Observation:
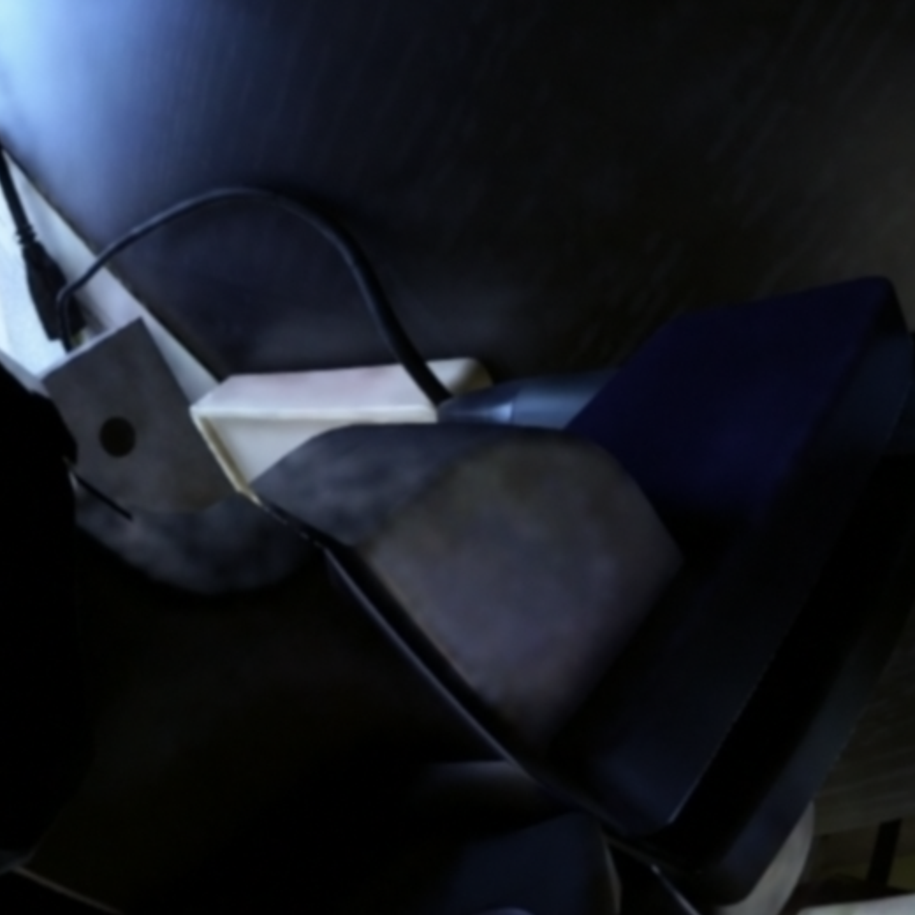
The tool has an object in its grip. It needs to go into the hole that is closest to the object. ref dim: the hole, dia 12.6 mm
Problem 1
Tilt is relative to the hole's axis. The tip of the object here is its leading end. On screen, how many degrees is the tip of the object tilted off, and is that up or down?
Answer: 3.0°, up

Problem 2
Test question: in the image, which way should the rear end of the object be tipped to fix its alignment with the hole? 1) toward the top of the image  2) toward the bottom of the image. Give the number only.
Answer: 1

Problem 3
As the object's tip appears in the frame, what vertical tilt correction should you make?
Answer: Tip tilted down

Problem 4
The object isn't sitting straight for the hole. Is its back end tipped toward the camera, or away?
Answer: Toward
